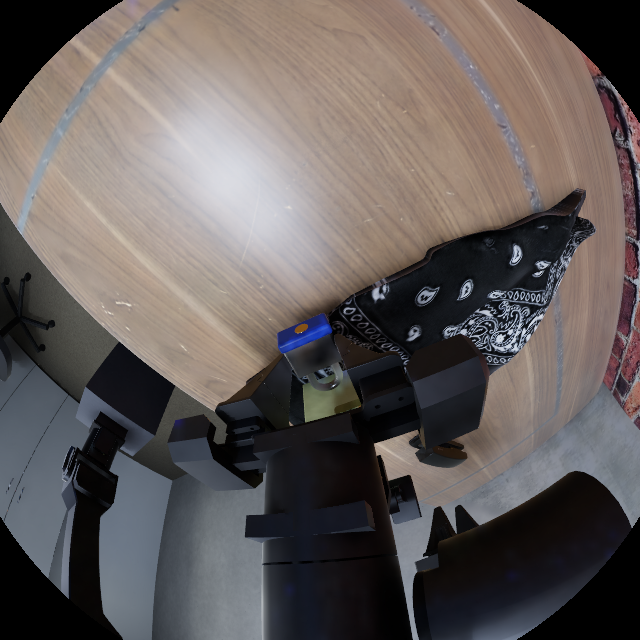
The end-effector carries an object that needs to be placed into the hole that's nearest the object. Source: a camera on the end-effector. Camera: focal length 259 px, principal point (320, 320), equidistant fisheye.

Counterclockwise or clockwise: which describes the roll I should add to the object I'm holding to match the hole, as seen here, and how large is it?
Clockwise, 6°.
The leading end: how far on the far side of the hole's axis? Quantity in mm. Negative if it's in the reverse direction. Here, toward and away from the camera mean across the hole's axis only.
12.5
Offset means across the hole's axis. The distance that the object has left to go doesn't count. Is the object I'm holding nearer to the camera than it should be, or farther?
It's farther than it should be.
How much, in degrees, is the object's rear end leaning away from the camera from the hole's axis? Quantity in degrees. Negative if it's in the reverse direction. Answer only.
0
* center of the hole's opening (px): (350, 405)
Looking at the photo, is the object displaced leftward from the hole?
Yes
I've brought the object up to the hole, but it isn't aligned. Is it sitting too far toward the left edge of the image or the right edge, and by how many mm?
The left edge, 7.7 mm
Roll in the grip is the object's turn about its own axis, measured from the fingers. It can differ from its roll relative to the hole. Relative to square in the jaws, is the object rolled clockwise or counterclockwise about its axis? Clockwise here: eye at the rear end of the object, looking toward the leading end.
counterclockwise
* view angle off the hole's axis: 40°
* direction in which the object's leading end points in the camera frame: [0.35, 0.79, 0.49]
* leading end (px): (331, 388)
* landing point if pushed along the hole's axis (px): (338, 400)
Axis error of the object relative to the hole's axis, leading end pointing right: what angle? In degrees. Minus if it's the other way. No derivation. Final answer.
-1
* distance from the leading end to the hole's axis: 14.7 mm
